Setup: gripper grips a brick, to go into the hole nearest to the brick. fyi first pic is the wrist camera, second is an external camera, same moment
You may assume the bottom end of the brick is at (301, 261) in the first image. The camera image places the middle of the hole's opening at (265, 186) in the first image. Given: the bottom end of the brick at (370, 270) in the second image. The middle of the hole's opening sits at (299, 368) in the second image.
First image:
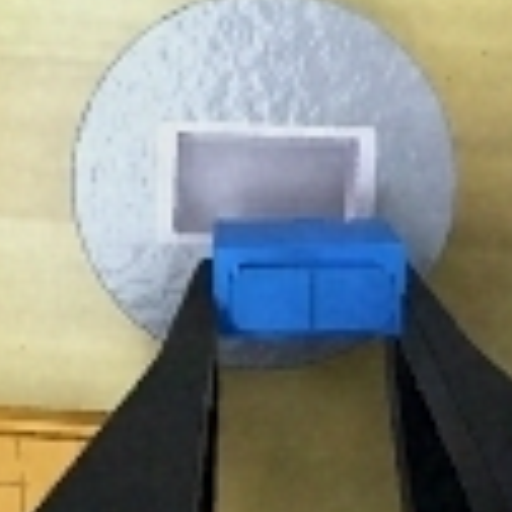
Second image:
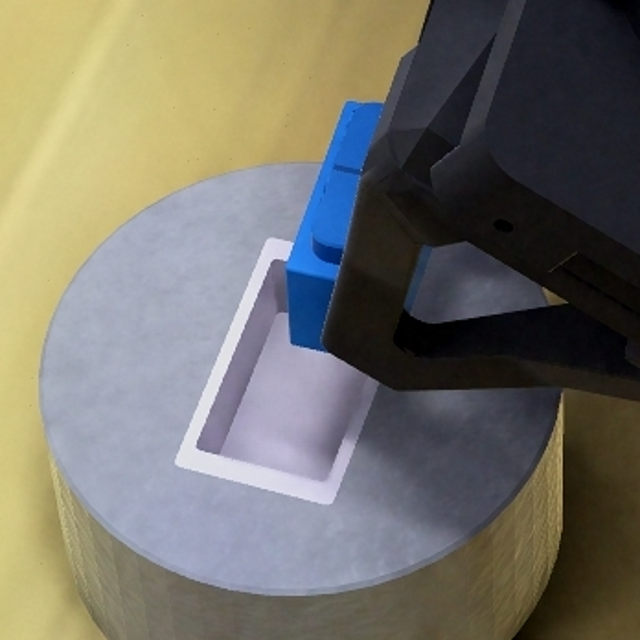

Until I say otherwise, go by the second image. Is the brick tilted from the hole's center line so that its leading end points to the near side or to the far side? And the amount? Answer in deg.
Far side, 1°

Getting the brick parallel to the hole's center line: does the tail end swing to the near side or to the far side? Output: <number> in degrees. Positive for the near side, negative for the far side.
-1

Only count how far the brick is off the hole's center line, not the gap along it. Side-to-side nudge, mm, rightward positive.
-12 mm

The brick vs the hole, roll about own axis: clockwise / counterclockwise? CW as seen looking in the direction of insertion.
Counterclockwise

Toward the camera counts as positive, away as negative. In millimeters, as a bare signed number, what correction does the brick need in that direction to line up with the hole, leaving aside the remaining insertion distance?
2

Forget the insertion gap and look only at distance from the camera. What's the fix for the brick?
Move it toward the camera.
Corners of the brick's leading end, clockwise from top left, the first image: (214, 220), (388, 219), (386, 301), (215, 303)
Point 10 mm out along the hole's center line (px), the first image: (268, 194)
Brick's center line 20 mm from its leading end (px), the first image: (310, 293)
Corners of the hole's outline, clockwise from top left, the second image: (272, 257), (401, 288), (326, 483), (194, 449)
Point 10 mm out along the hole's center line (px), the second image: (295, 330)
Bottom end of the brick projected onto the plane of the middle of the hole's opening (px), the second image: (375, 352)
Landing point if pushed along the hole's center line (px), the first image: (293, 236)
